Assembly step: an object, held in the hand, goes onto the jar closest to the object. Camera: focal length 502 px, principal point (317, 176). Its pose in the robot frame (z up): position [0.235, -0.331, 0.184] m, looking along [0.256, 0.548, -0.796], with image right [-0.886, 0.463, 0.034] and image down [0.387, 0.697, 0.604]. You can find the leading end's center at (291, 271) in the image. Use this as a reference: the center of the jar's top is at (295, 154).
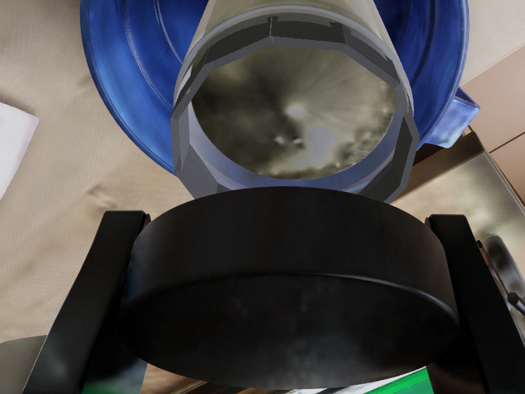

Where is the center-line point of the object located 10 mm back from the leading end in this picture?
(291, 328)
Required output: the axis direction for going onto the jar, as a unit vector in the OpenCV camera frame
[-0.03, -0.60, 0.80]
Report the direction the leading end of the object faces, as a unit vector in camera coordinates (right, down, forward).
[-0.03, -0.79, 0.61]
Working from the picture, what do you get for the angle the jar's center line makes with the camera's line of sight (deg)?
35°
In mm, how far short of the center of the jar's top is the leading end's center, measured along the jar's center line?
17.9 mm
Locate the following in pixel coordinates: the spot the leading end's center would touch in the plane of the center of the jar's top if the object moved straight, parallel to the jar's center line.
(292, 203)
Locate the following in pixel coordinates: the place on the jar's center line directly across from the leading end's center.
(295, 219)
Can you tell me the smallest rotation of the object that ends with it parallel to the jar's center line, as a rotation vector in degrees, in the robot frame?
[13, -7, 0]
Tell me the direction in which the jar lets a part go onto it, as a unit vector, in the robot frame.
[0.00, 0.00, -1.00]
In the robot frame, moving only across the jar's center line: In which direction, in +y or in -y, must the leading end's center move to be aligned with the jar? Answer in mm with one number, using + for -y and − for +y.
+10.1
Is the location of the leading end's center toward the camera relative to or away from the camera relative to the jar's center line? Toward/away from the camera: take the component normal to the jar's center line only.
Away
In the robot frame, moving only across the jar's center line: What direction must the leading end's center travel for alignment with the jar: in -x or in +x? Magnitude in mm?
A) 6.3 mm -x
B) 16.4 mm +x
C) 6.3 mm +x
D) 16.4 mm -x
A
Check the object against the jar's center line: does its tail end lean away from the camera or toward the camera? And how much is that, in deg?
Away, 15°
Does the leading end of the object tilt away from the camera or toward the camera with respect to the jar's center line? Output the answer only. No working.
Toward
